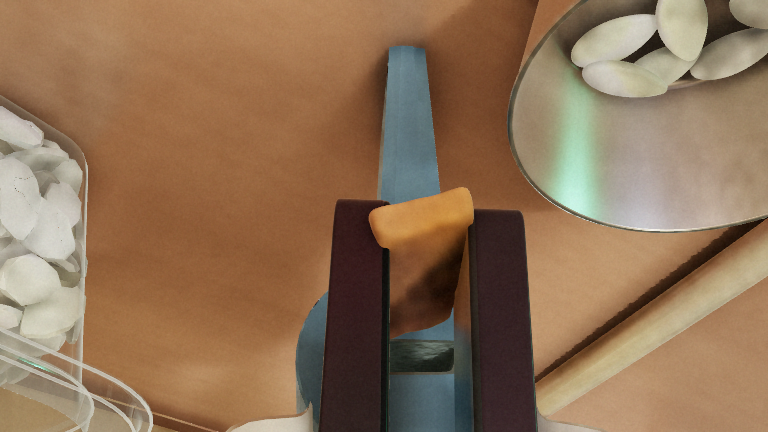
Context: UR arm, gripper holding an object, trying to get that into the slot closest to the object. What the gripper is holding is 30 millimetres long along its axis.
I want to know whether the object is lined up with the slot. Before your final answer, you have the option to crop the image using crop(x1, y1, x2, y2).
crop(220, 102, 550, 432)
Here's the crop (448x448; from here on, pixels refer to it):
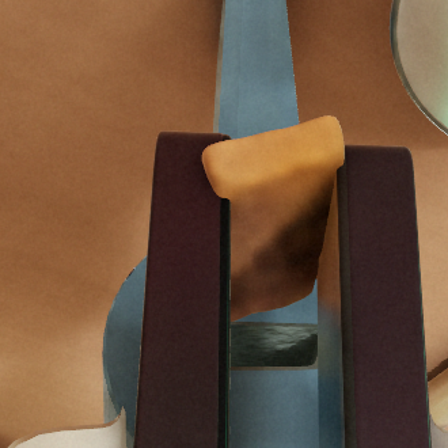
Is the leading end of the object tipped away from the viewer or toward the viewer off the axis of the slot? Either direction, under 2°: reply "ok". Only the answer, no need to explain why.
Away
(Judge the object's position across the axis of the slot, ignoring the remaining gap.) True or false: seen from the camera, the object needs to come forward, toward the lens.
False
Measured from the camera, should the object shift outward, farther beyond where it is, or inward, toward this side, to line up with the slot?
Outward
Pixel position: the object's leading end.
(257, 301)
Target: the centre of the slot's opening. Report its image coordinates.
(265, 346)
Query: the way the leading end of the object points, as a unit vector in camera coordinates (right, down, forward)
[-0.04, 0.55, 0.83]
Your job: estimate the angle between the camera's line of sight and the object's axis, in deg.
26.9
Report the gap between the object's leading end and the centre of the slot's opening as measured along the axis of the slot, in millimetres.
13.4
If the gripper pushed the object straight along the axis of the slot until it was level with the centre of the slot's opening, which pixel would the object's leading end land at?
(247, 362)
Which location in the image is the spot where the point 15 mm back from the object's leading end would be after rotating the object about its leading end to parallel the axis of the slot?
(271, 220)
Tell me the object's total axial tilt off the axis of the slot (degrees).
4.6
